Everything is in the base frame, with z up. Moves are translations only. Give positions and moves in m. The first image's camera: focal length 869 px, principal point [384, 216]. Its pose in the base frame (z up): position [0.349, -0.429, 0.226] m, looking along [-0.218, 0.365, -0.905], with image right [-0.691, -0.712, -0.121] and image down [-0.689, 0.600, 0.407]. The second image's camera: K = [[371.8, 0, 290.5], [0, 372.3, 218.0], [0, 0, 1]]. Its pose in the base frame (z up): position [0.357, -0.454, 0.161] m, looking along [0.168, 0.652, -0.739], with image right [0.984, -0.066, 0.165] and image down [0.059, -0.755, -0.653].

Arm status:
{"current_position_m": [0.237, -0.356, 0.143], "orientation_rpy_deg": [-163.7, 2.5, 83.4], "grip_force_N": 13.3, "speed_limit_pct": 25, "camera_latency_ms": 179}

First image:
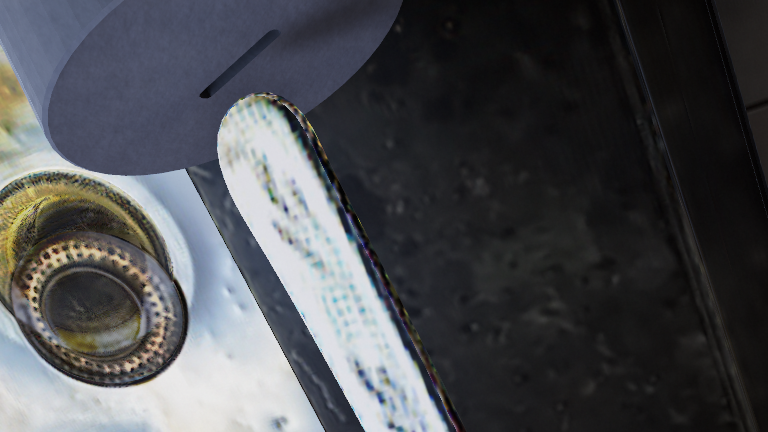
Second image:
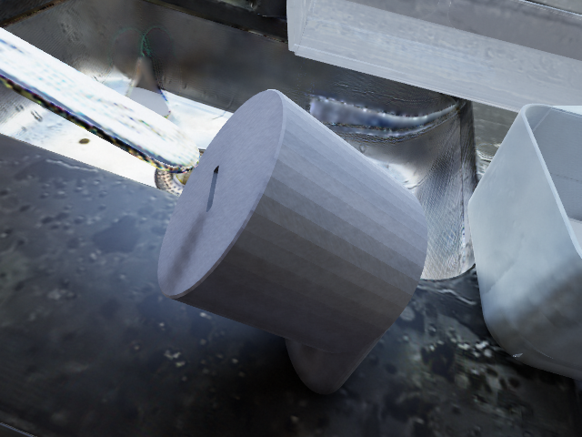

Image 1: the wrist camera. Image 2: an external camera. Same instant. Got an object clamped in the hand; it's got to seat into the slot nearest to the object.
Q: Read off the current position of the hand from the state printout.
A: [0.237, -0.356, 0.143]

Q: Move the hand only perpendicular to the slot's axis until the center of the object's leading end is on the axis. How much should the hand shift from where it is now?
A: [-0.003, -0.001, -0.004]

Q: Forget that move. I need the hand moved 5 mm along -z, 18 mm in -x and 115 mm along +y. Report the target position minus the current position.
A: [-0.018, 0.115, -0.005]
